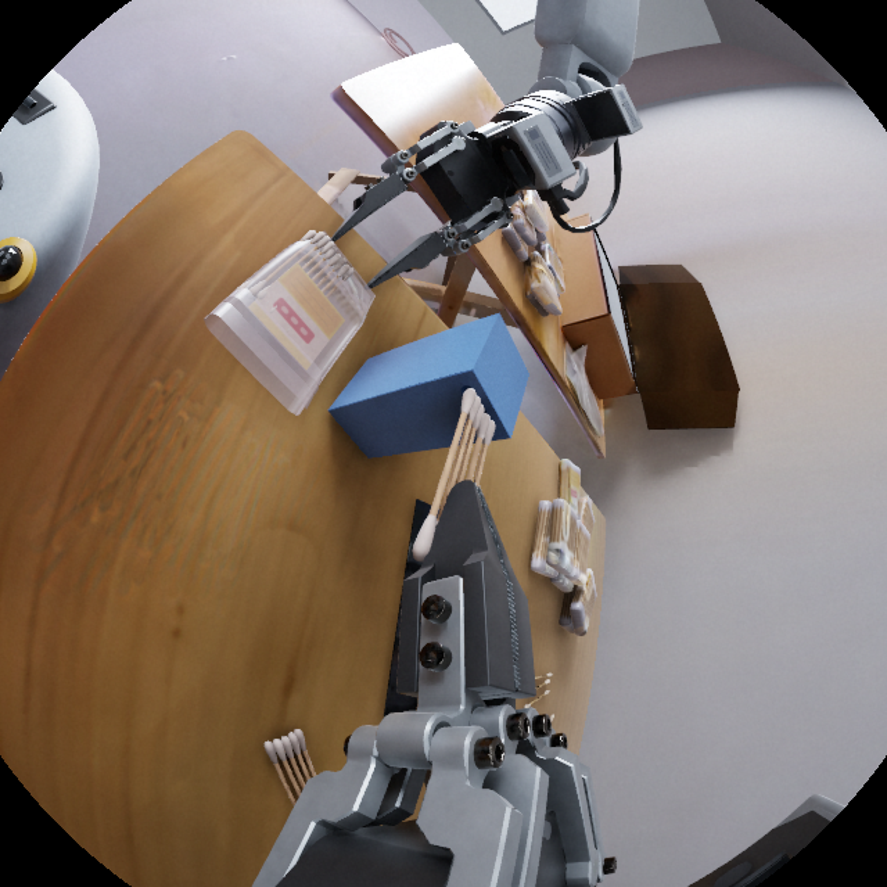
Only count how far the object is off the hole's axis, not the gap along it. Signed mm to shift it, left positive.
2 mm

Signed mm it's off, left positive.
-2 mm

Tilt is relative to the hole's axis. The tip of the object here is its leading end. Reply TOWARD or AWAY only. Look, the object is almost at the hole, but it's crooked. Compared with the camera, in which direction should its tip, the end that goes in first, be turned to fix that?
TOWARD

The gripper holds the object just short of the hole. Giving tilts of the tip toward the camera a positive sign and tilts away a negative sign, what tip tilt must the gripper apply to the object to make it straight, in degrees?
+4°

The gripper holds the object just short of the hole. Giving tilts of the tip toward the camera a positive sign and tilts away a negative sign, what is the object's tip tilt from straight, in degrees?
-4°

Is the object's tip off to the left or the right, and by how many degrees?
The left, 5°

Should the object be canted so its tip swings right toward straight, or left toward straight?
Right

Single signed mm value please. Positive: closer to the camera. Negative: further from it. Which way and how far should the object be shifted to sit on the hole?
-4

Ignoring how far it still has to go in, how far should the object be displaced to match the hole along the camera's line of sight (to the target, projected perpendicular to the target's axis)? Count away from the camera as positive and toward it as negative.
+4 mm

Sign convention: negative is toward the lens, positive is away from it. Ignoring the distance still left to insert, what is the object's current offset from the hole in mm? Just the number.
-4
